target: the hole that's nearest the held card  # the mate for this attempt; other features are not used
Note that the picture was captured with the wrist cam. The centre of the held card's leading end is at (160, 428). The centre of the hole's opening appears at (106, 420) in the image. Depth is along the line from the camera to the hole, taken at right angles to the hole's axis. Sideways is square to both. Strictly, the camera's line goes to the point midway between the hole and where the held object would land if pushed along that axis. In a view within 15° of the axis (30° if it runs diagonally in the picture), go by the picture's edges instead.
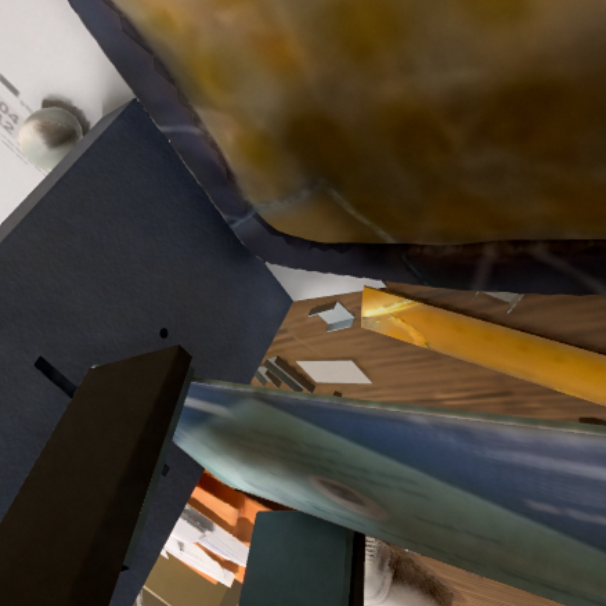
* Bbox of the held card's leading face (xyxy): [91, 367, 219, 480]
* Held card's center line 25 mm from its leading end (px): (216, 443)
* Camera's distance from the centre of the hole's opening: 18.4 cm
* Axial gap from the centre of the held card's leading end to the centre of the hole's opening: 26 mm
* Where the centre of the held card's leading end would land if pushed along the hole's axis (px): (114, 415)
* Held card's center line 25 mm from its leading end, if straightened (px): (217, 444)
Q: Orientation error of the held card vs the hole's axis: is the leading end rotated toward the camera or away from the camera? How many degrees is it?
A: Away, 1°
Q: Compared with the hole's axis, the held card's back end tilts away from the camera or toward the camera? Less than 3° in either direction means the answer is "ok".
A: ok
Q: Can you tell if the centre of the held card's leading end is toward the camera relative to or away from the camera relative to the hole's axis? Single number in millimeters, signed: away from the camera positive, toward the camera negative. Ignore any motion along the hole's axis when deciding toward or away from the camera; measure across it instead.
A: +2
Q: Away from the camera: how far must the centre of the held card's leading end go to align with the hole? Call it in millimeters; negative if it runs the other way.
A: -2
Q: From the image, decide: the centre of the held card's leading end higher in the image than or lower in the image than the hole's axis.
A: Higher
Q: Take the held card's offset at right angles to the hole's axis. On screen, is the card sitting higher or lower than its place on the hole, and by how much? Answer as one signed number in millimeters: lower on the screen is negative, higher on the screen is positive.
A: +2 mm
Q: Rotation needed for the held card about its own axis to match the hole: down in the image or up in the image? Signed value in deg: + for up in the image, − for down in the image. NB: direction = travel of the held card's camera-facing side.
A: +1
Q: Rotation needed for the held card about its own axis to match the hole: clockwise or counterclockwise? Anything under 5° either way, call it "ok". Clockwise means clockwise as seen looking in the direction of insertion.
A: ok
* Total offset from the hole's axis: 3 mm
